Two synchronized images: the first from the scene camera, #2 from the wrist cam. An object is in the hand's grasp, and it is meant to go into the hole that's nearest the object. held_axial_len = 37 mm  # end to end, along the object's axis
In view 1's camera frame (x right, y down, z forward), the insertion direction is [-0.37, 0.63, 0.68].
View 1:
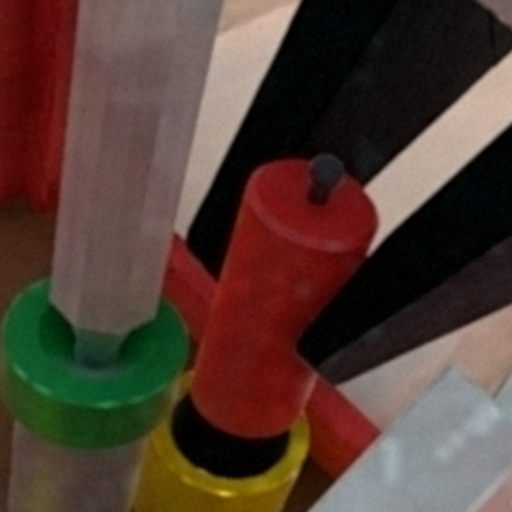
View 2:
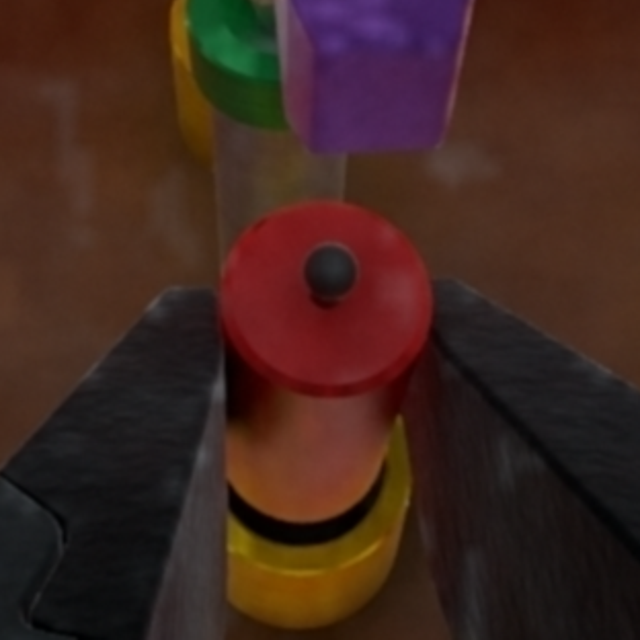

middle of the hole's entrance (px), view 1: (232, 426)
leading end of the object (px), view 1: (247, 395)
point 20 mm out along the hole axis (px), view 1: (267, 328)
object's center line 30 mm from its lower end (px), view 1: (311, 213)
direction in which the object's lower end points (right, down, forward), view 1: [-0.38, 0.67, 0.63]
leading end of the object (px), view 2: (299, 439)
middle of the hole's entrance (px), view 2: (298, 458)
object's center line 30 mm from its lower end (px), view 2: (324, 303)
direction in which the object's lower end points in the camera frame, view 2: [0.01, 0.53, 0.85]
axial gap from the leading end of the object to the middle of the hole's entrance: 6 mm
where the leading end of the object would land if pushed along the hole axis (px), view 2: (298, 465)
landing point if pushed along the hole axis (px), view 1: (236, 424)
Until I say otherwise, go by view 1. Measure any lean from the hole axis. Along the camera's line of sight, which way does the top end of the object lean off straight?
Away from the camera
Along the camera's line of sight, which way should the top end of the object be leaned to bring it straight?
Toward the camera
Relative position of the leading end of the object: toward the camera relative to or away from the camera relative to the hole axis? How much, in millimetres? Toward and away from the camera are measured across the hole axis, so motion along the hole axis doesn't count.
0 mm
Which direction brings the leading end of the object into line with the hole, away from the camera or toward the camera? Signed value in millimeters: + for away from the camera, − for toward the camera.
0
